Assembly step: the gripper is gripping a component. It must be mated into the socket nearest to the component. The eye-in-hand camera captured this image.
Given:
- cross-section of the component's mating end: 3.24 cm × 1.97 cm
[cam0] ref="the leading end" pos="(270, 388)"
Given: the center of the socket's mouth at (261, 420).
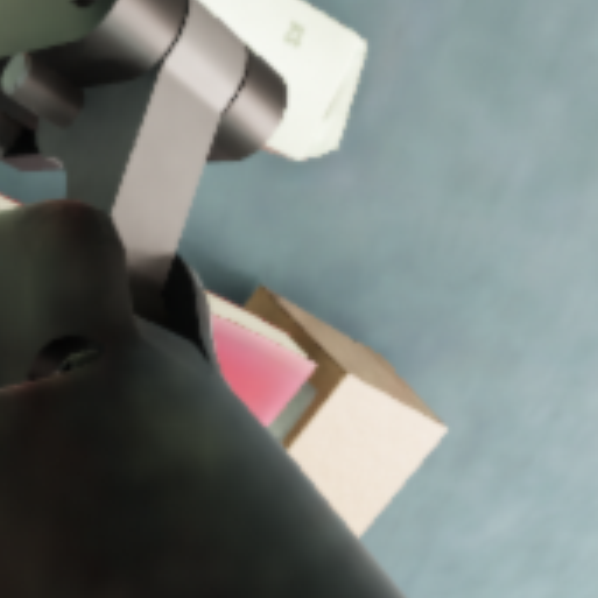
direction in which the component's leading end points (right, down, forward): [0.60, 0.27, 0.75]
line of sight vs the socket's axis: 47°
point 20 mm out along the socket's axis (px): (218, 401)
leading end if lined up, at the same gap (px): (240, 411)
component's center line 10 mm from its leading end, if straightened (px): (248, 377)
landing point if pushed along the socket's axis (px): (290, 397)
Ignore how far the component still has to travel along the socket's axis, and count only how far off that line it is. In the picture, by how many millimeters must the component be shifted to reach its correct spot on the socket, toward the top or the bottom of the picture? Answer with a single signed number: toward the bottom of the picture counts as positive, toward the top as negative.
+10.7 mm
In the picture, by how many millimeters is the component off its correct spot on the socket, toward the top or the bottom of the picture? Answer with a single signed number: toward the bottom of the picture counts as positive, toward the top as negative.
-10.7 mm
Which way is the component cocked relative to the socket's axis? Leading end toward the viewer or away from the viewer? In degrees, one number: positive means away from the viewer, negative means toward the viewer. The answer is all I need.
4
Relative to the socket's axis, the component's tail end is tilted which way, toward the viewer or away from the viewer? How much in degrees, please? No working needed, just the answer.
4° toward
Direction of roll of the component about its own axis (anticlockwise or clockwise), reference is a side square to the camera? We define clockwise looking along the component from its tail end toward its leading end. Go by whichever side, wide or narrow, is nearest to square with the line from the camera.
clockwise
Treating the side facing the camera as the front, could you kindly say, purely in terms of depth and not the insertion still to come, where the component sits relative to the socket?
In front of it
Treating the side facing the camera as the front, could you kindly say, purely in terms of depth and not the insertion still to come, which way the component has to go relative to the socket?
Toward the back
